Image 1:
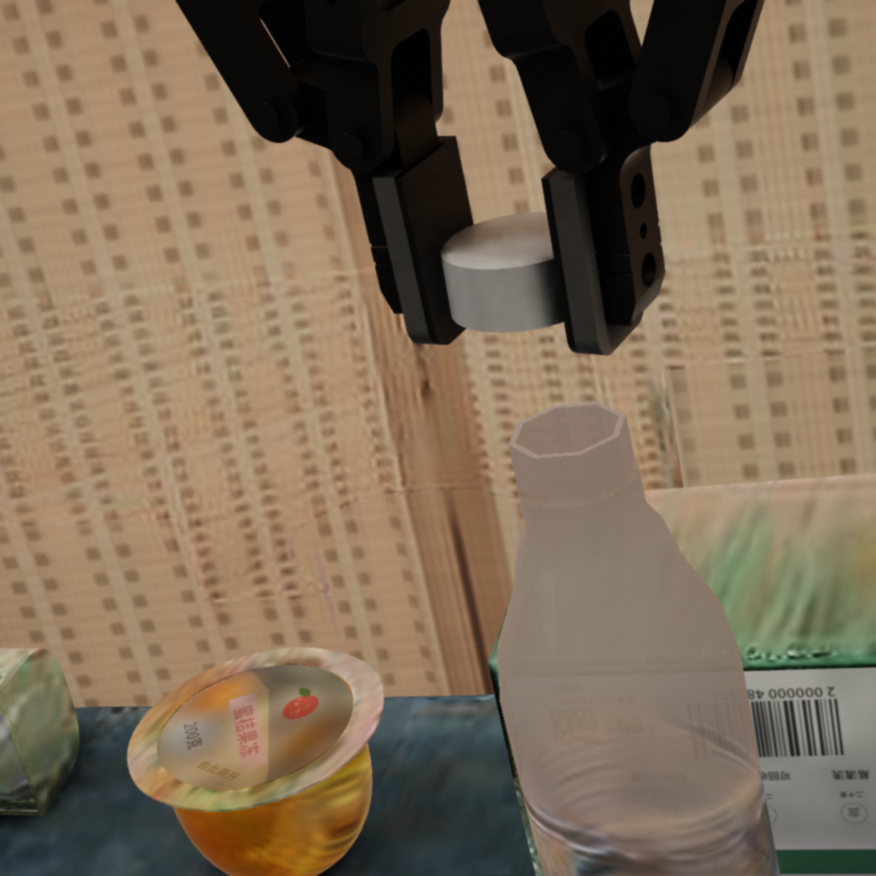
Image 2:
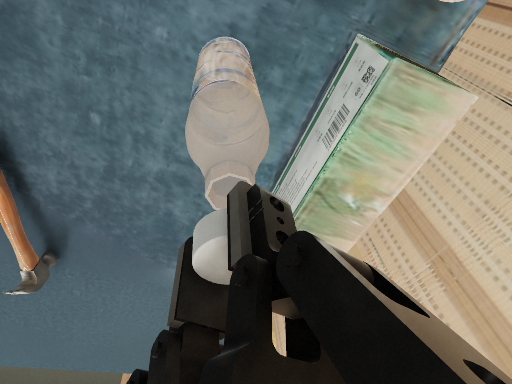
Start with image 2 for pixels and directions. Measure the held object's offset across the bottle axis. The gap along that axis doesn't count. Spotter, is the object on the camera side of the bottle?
Yes
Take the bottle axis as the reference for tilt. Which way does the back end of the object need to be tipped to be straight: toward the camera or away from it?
The back end needs to be tipped toward the camera.
